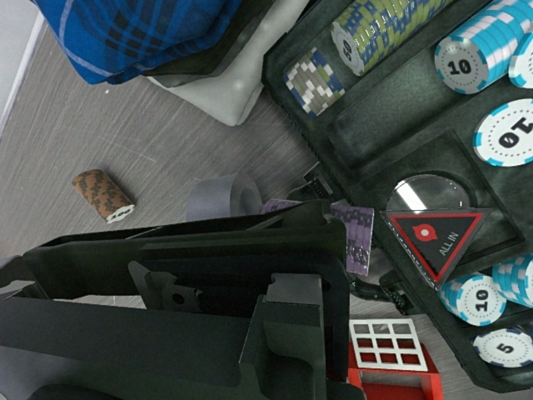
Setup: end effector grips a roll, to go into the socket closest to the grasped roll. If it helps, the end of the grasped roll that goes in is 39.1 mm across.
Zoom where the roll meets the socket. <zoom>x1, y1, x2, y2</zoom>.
<zoom>180, 100, 440, 360</zoom>
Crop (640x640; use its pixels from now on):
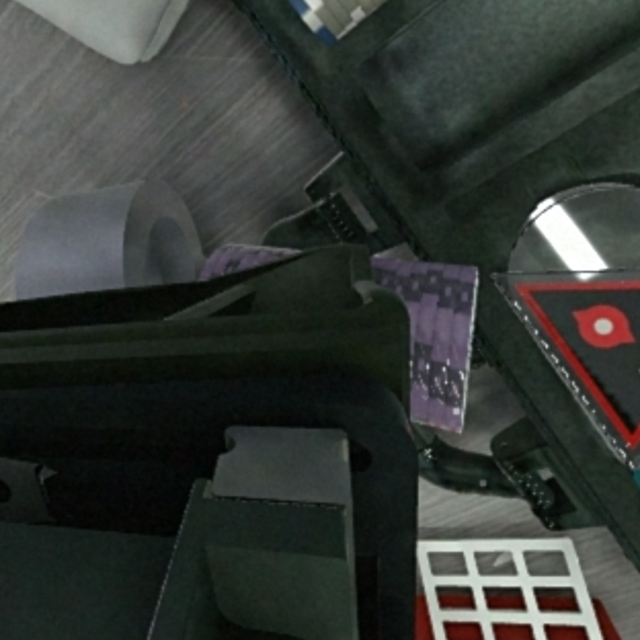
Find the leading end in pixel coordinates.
(224, 307)
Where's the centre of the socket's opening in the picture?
(174, 278)
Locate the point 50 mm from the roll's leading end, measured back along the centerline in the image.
(396, 335)
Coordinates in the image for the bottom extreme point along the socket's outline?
(180, 341)
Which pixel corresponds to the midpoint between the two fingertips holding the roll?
(301, 331)
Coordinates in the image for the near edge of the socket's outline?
(146, 279)
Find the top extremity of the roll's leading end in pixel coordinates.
(230, 243)
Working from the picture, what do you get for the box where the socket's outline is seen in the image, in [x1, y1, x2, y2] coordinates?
[145, 216, 196, 342]
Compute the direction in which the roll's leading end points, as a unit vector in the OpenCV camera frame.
[-0.86, -0.08, 0.50]
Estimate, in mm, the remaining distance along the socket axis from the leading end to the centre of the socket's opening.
20 mm
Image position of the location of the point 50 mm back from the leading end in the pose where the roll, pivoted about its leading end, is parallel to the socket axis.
(397, 289)
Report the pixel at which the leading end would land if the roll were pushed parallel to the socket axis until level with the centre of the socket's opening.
(164, 313)
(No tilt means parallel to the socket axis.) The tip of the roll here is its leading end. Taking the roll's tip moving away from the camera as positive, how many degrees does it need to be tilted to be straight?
-11.8°
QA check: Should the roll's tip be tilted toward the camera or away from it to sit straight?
The tip should be tilted 11.8° toward the camera.
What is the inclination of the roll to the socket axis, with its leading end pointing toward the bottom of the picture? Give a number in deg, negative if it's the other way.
-12.9
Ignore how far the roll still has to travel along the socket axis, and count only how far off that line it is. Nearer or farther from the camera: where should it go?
farther
